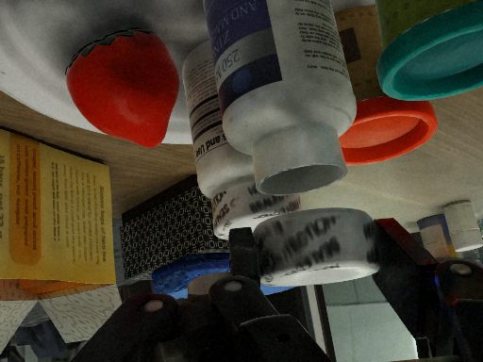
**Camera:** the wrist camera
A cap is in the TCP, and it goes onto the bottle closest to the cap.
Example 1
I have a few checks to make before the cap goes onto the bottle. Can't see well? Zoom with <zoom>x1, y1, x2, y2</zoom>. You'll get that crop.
<zoom>190, 110, 390, 310</zoom>
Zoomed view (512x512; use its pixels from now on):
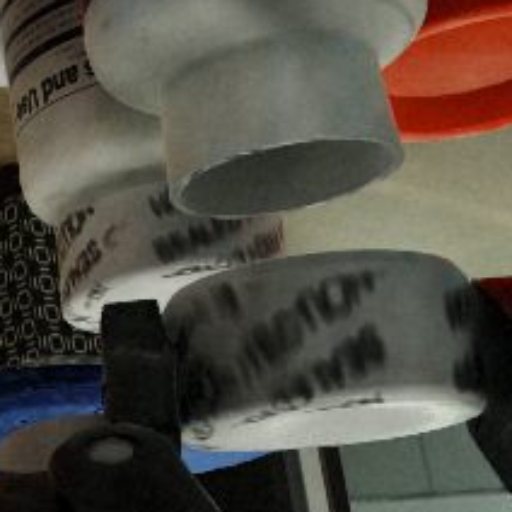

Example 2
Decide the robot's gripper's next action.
Swing the cap's back end 4° right, pivoting on its leading end. Move the cap 0.5 mm left. Then push it straight on.
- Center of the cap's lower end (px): (312, 288)
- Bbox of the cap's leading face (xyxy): [163, 246, 464, 322]
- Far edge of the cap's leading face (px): (317, 318)
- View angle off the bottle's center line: 73°
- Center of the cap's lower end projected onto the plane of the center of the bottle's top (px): (290, 179)
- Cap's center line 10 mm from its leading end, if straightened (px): (327, 365)
